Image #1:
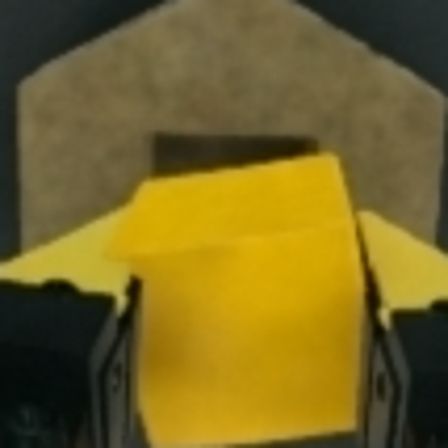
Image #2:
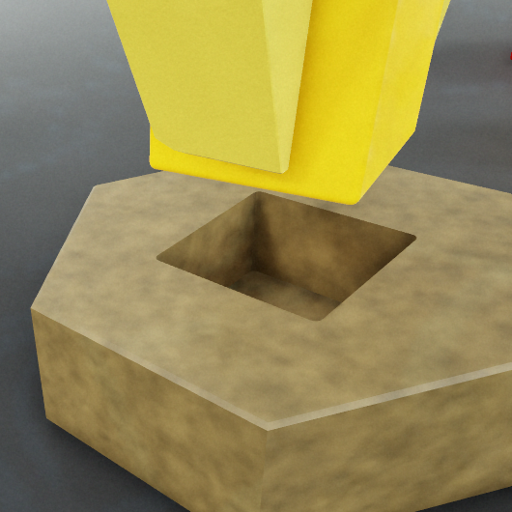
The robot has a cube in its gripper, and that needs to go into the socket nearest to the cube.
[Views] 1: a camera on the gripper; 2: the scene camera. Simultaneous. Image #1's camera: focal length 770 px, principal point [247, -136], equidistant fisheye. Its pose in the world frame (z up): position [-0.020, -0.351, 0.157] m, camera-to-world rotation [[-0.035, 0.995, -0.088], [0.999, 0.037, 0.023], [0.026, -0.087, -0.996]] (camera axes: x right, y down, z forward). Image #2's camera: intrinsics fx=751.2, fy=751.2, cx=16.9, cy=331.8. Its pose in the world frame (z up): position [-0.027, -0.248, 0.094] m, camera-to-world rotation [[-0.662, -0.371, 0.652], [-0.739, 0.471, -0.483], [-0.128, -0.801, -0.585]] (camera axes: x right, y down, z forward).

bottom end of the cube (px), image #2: [282, 152]
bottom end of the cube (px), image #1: [254, 255]
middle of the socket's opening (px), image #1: [229, 217]
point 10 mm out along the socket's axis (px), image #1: [229, 238]
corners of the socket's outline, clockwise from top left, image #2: [152, 258], [257, 190], [419, 236], [318, 323]
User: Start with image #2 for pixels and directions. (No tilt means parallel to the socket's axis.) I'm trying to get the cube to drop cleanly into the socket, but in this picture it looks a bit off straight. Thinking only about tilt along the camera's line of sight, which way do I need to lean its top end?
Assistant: Toward the camera
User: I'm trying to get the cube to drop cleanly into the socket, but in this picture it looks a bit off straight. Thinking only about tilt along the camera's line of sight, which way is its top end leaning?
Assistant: Away from the camera
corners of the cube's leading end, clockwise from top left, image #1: [141, 180], [335, 150], [363, 321], [178, 347]
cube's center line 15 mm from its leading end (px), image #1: [250, 297]
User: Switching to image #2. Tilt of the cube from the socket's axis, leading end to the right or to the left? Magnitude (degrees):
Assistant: 2.2 deg left
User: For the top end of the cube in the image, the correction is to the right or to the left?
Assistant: left
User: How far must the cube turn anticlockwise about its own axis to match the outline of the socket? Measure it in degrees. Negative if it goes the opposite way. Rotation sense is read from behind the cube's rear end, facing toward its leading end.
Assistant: -11.9
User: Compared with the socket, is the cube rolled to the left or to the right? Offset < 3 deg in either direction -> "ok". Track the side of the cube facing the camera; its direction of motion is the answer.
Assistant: right
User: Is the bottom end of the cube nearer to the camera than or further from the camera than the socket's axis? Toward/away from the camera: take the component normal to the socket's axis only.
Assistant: nearer
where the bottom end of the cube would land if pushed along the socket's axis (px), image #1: [250, 214]
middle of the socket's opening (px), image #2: [283, 247]
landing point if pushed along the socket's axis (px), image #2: [274, 258]
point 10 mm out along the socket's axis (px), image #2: [288, 193]
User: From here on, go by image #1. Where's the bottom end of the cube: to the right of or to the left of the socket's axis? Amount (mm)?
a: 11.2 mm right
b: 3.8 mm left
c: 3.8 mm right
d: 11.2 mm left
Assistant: c
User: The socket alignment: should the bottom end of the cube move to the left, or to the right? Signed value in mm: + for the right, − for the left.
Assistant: -3.8
